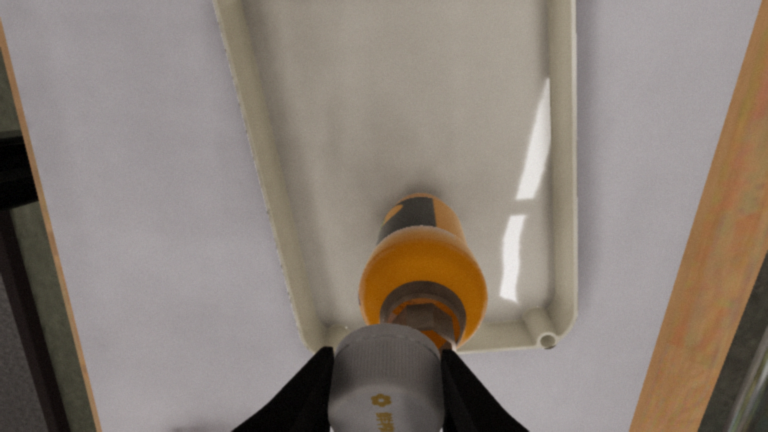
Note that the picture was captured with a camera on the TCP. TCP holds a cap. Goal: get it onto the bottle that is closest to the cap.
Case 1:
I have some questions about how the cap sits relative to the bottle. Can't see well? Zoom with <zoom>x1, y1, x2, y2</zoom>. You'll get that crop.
<zoom>200, 112, 520, 432</zoom>
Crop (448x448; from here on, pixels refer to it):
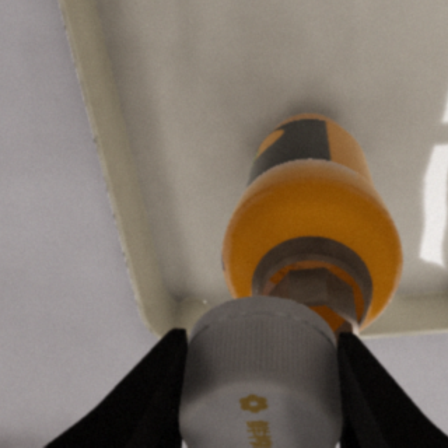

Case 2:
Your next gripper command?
Swing the cap's back end 3.2° to the left and 12.8° toward the viewer, pivoting on its leading end. Move the cap 12 mm to the right and 16 mm away from the viewer. Then push it straight on.

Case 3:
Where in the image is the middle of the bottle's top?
(312, 341)

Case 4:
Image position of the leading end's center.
(262, 347)

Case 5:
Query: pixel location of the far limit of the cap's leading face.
(261, 393)

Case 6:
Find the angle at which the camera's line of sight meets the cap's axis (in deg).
51.5

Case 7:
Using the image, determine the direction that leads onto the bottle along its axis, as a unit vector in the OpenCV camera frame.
[0.08, -0.31, 0.95]

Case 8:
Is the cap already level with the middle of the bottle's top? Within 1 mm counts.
No

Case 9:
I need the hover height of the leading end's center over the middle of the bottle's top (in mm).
24

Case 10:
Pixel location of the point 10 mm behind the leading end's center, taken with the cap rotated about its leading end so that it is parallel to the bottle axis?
(258, 381)

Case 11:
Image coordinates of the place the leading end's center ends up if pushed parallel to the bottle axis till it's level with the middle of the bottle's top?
(269, 284)
